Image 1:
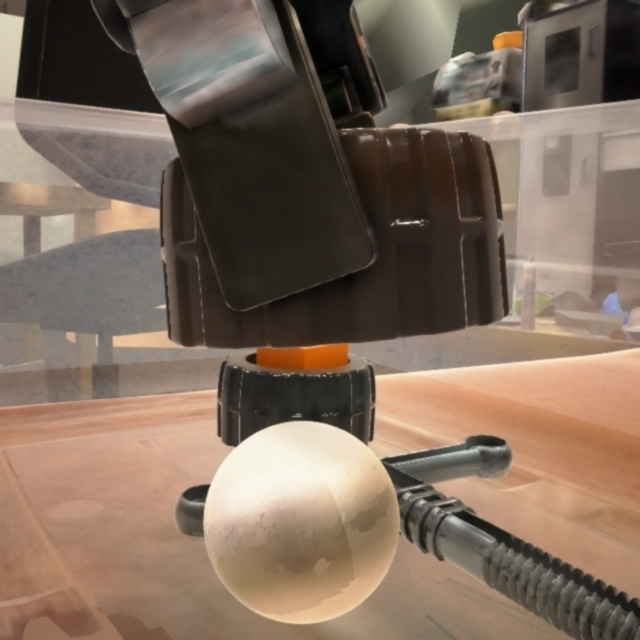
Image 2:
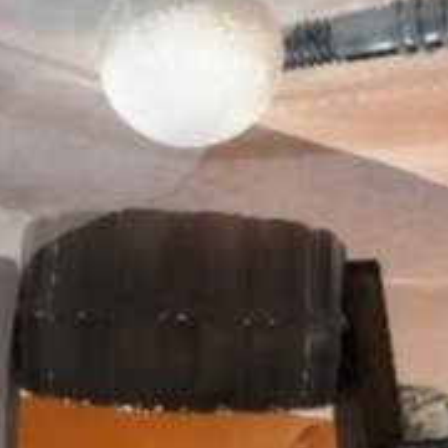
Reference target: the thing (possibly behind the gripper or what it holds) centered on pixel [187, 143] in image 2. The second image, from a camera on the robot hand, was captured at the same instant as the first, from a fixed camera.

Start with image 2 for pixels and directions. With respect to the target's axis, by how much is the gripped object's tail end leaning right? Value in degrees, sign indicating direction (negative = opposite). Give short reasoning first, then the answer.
Leading end at (184, 241)
30 mm back along its center line: (178, 396)
If it were straight, that would be at (180, 394)
The difference has a component of 2.0 px left
At about 5.42 px/mm, that's 2.0 / 5.42 = 0.4 mm
Its tail end leans asin(0.4 / 30) = 1° that way, so its leading end points right
Answer: -1

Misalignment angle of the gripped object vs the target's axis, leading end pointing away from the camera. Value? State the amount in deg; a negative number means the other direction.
5

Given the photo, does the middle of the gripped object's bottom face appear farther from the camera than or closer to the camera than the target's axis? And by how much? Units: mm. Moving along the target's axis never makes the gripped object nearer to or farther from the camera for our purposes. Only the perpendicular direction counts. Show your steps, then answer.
Image 2: leading end at (184, 241), target at (187, 143)
Image 1: leading end at (338, 328), target at (303, 424)
Let g be the gap along the axis, d the offset away from image 2's camera, and s the offset to the right in image 2
s ≈ 0.0 mm
In image 2 it looks 19.0 mm out along the axis: 0.98 g + 0.22 d = 19.0
In image 1 it looks 6.0 mm across the axis (right is positive): 0.98 d + 0.18 s = 6.0
Solving: g = 18.0 mm, d = 6.1 mm
Answer: Farther, 6.1 mm
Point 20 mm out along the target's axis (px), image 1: (305, 317)
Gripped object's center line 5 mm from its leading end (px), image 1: (336, 301)
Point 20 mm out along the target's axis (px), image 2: (184, 248)
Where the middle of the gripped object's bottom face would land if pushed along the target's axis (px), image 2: (187, 150)
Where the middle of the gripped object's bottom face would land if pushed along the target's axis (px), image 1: (336, 426)
